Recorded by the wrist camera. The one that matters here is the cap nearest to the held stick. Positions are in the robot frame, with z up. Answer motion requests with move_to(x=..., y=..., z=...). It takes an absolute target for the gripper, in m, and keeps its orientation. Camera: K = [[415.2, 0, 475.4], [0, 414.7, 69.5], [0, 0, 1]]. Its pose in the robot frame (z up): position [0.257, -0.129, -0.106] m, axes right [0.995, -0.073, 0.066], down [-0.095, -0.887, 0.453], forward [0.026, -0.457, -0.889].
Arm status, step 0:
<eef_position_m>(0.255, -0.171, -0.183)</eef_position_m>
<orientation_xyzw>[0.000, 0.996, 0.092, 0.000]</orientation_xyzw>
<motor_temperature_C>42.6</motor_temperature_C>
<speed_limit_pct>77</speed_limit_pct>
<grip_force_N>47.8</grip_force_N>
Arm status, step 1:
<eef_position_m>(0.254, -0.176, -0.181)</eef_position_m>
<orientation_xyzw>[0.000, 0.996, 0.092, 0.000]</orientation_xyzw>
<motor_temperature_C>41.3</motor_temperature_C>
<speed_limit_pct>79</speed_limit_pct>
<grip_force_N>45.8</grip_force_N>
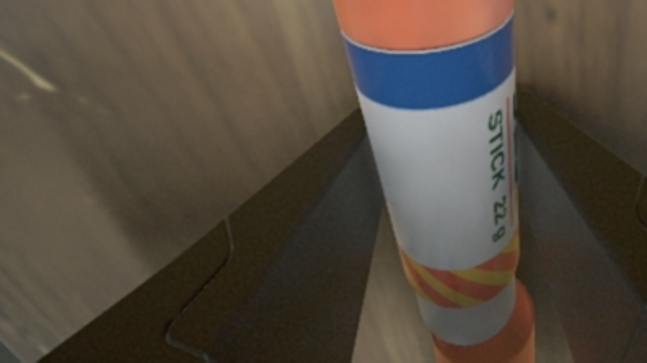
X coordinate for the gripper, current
0.254 m
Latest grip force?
45.8 N
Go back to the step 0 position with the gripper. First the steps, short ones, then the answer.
Now at (0.254, -0.176, -0.181)
Move by (0.001, 0.005, -0.002)
x: 0.254 + 0.001 = 0.255
y: -0.176 + 0.005 = -0.171
z: -0.181 - 0.002 = -0.183
Answer: move_to(x=0.255, y=-0.171, z=-0.183)
